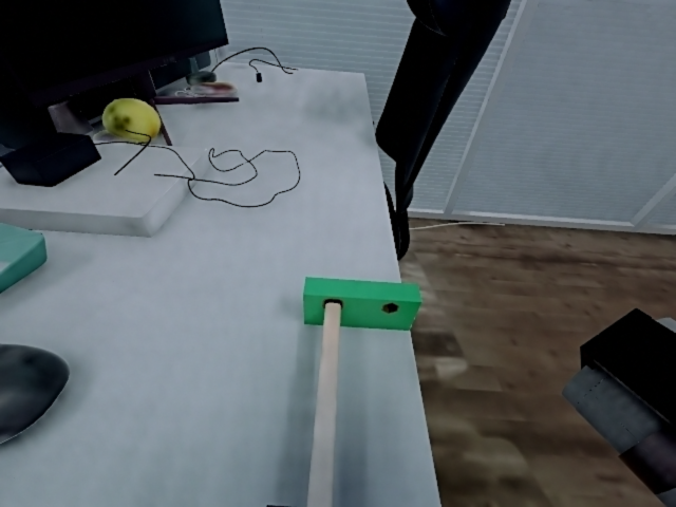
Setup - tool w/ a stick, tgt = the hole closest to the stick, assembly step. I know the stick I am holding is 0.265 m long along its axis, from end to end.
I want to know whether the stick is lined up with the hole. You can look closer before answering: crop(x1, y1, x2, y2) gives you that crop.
crop(270, 270, 380, 380)
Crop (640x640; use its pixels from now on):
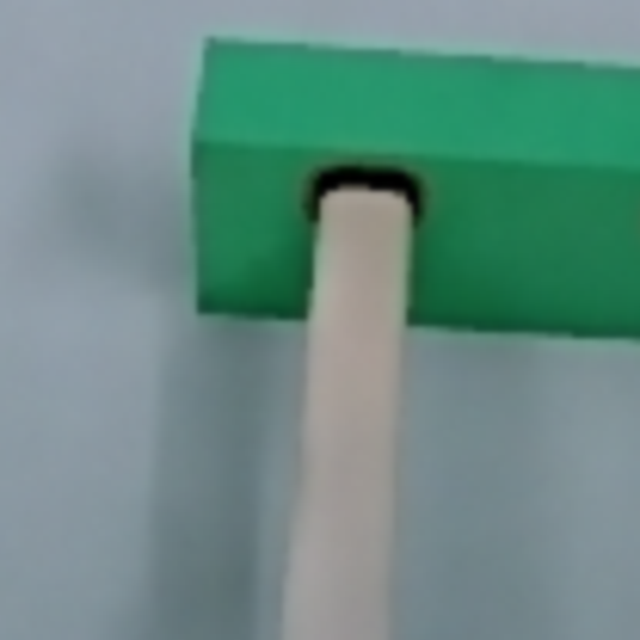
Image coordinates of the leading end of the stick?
x=365, y=213
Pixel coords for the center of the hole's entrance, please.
x=365, y=199
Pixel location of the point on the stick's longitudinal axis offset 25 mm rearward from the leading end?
x=354, y=366
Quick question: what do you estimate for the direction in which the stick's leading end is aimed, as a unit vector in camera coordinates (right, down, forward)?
[0.04, -0.68, 0.73]
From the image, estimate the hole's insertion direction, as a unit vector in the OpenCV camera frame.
[0.03, -0.68, 0.74]
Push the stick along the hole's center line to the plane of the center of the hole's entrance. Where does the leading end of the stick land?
x=365, y=209
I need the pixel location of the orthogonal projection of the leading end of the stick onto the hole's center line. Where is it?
x=364, y=203
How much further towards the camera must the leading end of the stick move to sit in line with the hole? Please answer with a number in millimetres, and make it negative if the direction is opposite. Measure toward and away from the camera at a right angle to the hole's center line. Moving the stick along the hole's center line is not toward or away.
2.4
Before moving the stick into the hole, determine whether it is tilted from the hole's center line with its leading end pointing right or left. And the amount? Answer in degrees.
1° right
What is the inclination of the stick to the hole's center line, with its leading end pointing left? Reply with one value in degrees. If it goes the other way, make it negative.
-1
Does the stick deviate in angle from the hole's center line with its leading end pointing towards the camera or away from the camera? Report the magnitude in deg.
0°
